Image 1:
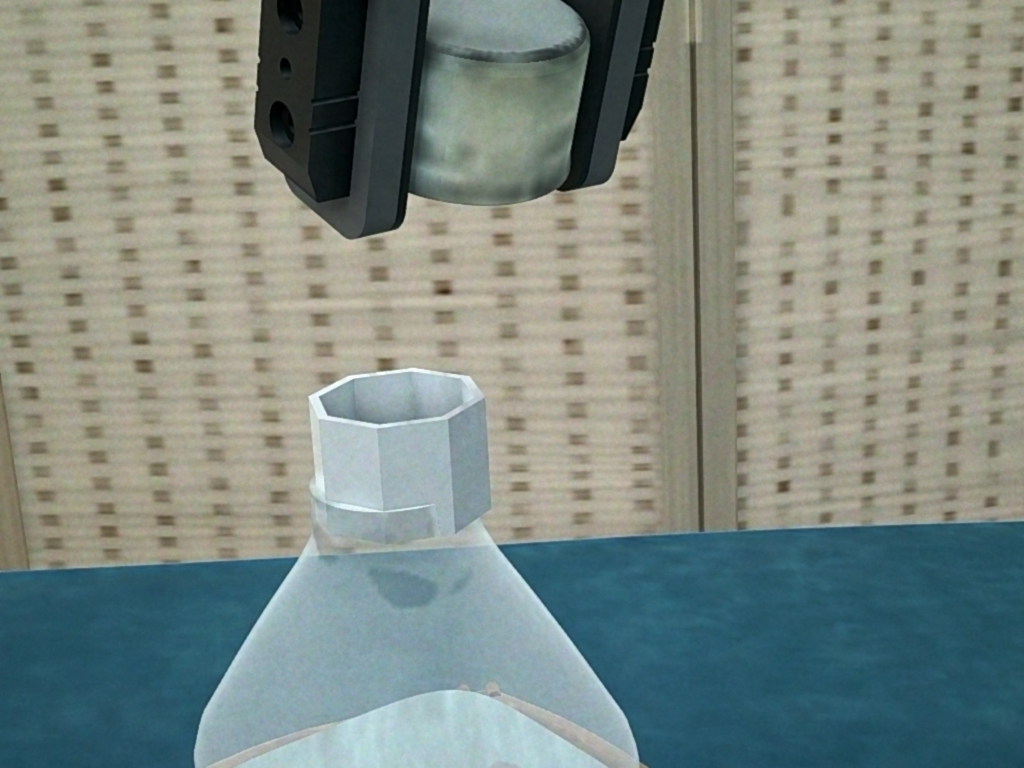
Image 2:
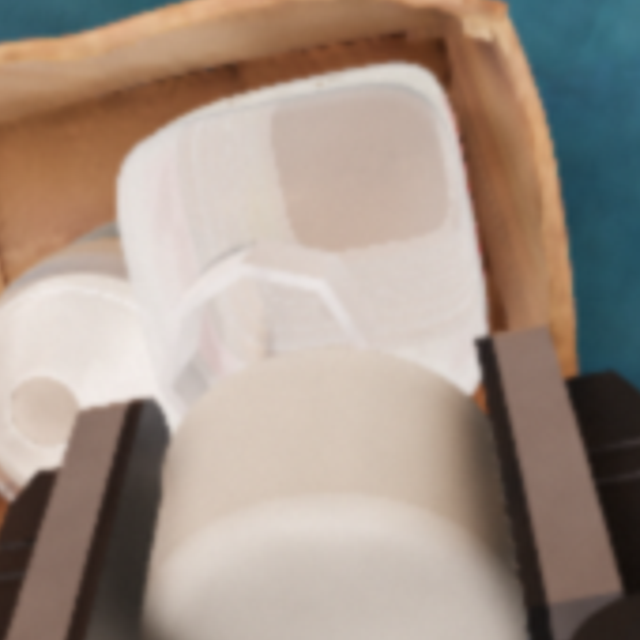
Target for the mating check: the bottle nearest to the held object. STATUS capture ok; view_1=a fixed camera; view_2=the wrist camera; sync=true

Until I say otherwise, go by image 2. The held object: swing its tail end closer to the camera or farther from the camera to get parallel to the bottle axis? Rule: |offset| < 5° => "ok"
Closer

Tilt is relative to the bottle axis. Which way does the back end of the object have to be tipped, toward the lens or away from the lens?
Toward the lens

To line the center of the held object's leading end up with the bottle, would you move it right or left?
Left

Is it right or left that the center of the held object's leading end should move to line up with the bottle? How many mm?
11 mm left

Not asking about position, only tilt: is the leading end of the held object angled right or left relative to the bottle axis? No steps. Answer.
Left

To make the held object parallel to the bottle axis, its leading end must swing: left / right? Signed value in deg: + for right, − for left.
10
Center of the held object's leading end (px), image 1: (457, 151)
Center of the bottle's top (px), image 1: (396, 396)
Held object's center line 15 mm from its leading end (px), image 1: (472, 54)
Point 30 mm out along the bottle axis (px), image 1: (381, 197)
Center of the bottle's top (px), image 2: (263, 370)
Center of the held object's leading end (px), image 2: (336, 491)
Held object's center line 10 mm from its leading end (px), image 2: (335, 566)
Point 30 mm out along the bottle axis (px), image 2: (221, 455)
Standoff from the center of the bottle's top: 35 mm
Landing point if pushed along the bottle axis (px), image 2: (359, 383)
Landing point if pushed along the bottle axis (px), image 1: (472, 384)

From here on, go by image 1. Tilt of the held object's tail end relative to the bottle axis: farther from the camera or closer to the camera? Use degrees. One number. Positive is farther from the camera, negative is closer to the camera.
-15
